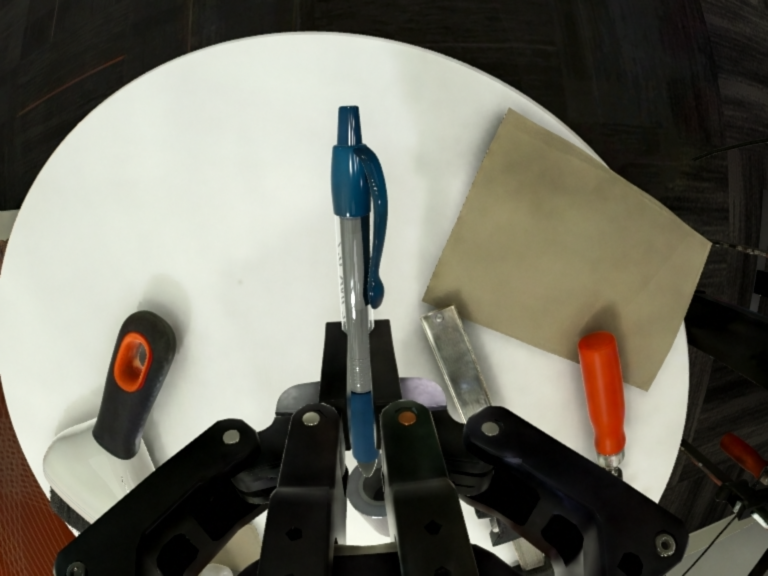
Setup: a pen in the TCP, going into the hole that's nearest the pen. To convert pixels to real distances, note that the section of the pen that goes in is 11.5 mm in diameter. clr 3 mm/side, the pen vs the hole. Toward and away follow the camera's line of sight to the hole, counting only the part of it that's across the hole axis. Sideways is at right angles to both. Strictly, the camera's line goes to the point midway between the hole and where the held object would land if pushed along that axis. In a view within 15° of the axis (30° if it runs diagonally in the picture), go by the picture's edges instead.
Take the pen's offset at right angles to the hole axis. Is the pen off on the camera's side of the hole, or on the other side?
the other side
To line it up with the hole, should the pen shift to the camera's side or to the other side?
the camera's side
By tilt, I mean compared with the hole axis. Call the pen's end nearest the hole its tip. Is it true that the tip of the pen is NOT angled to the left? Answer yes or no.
no
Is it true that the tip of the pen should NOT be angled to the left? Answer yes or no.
yes
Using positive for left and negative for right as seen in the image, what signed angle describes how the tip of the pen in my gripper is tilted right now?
16°
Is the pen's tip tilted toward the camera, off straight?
Yes.
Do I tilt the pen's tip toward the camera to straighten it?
No.
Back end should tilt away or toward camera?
toward
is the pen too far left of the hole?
yes
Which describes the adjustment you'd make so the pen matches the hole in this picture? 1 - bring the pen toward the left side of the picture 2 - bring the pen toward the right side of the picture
2
